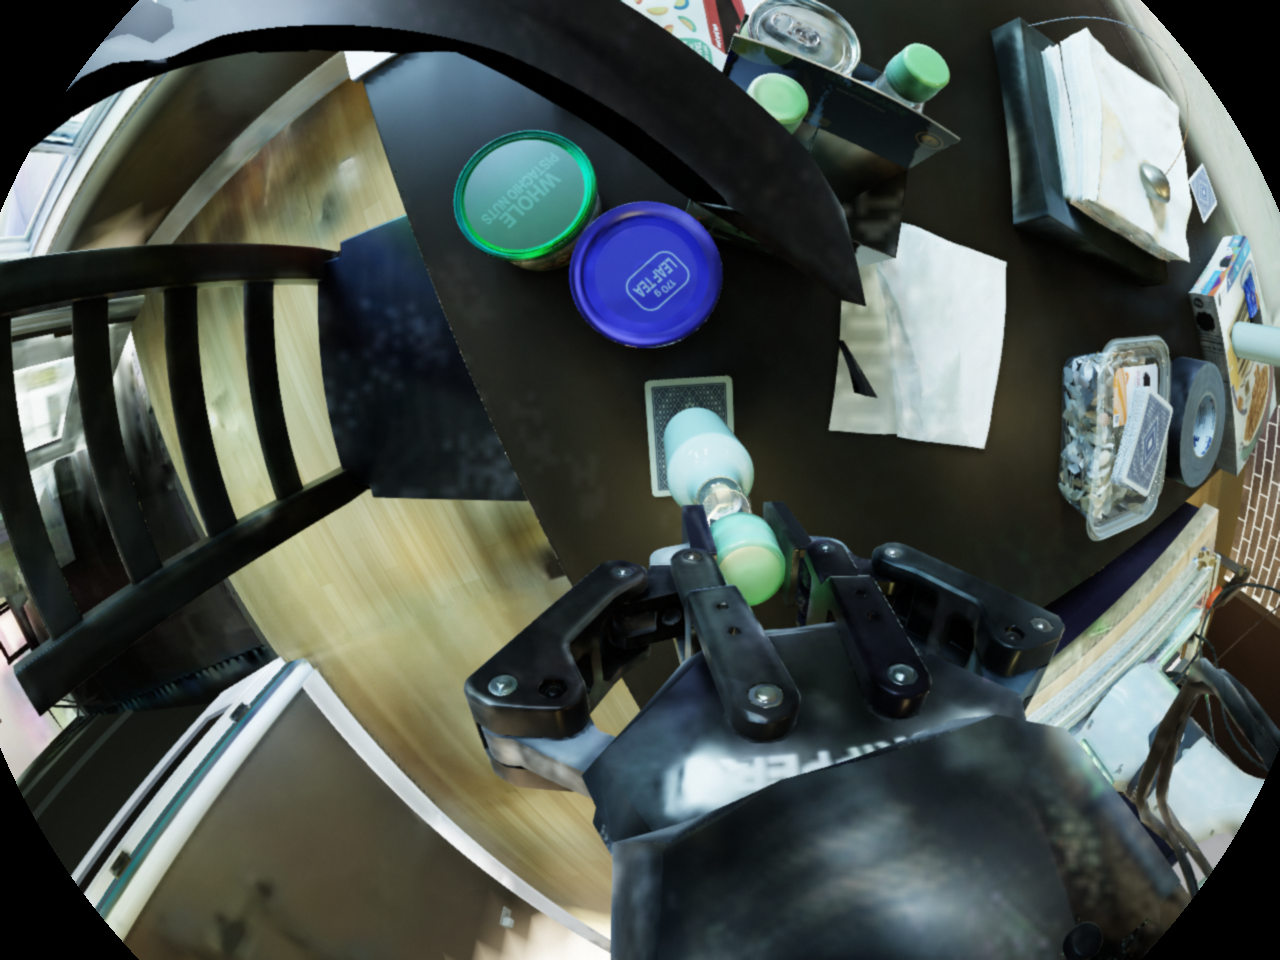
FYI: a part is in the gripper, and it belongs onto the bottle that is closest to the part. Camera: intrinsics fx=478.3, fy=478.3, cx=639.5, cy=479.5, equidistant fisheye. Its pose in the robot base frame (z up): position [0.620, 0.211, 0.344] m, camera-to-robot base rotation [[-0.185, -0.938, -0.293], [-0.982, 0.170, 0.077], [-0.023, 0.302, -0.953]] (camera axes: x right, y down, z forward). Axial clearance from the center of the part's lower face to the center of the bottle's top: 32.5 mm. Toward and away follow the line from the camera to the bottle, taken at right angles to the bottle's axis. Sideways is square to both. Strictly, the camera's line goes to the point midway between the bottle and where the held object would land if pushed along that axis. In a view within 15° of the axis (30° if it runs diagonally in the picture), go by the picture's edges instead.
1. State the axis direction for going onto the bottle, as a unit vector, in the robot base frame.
[0.00, 0.00, -1.00]
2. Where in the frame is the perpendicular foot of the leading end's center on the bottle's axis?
[743, 560]
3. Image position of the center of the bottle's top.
[730, 524]
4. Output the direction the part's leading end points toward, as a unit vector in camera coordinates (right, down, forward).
[0.02, -0.32, 0.95]
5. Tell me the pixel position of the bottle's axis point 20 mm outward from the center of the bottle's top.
[738, 545]
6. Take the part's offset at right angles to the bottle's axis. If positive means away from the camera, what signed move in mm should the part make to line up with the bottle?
+6 mm
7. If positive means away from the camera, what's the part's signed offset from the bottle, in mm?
-6 mm
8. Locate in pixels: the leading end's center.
[738, 546]
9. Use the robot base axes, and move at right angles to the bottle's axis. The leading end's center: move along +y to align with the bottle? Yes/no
No
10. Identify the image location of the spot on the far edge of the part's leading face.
[749, 575]
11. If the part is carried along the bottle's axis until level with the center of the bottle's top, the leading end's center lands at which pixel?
[724, 511]
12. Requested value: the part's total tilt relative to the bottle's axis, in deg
1 degree
